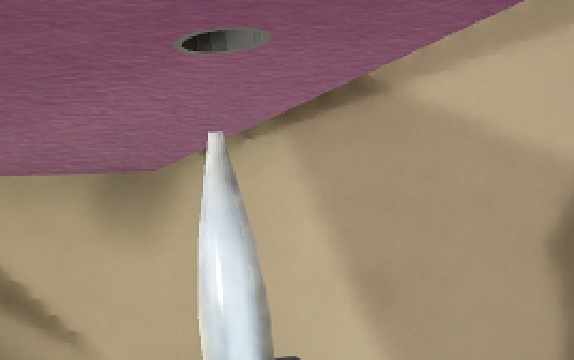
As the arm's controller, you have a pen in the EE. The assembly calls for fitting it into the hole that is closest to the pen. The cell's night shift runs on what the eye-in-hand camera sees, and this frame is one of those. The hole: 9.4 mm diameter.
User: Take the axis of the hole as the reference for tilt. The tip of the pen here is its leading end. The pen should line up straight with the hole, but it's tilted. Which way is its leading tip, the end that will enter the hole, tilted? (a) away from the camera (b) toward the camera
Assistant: b
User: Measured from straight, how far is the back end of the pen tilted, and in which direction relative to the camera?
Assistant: 16°, away from the camera
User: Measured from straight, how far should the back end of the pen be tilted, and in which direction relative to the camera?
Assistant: 16°, toward the camera
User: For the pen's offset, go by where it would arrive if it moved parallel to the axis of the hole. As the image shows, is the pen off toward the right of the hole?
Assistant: No
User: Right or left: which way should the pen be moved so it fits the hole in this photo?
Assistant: right
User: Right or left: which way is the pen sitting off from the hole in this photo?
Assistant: left
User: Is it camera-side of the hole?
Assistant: No.
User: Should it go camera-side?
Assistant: Yes.
